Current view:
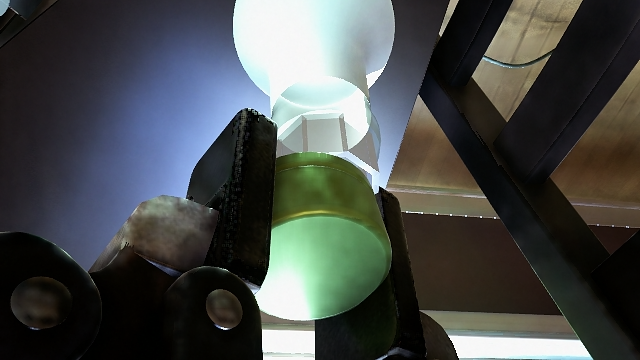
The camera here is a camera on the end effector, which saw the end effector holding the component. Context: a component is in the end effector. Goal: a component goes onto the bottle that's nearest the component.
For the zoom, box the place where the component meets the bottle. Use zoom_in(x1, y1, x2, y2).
zoom_in(200, 60, 470, 330)
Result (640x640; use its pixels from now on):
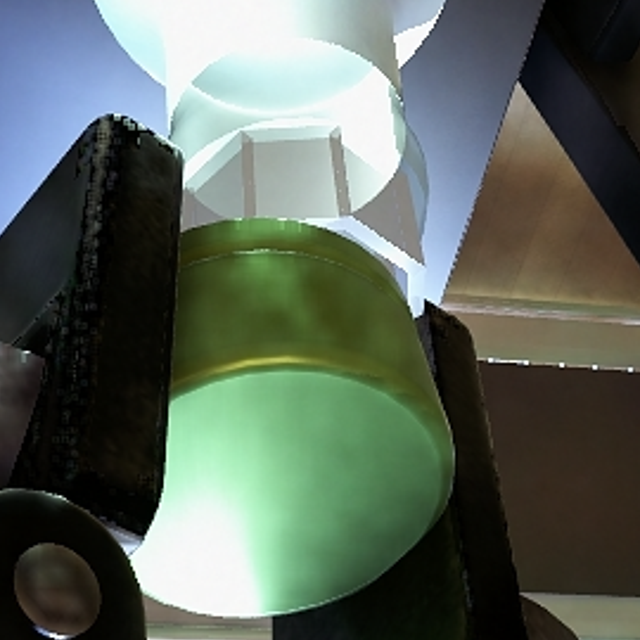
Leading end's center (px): (248, 357)
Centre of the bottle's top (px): (301, 312)
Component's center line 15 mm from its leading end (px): (269, 491)
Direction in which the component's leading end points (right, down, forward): [-0.12, -0.59, 0.80]
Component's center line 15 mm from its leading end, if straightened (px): (253, 510)
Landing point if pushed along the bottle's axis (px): (246, 309)
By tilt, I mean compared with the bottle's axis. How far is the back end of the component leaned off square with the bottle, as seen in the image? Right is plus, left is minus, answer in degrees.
5°
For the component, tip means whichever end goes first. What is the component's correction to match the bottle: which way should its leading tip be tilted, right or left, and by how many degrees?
Right, 5 degrees
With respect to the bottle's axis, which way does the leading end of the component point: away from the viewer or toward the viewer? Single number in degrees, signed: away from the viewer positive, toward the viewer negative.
7
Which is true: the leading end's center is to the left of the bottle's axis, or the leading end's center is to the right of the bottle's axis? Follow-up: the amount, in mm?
Left, 5 mm
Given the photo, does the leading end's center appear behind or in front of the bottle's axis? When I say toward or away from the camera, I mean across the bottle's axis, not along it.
In front
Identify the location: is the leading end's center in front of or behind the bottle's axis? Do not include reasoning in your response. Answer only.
In front
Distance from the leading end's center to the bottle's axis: 5 mm
